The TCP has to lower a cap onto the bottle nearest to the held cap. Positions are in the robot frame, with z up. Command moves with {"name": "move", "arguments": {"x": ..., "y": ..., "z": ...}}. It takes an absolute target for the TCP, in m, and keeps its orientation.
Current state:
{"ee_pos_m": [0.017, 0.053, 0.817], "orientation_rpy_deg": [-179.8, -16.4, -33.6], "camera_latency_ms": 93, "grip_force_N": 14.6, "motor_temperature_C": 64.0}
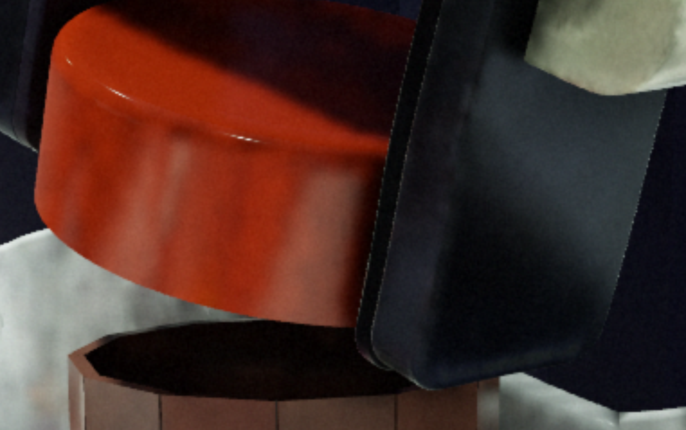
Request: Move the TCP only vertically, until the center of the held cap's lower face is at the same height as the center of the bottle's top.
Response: {"name": "move", "arguments": {"x": 0.017, "y": 0.053, "z": 0.806}}

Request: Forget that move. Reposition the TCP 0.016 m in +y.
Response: {"name": "move", "arguments": {"x": 0.017, "y": 0.069, "z": 0.817}}
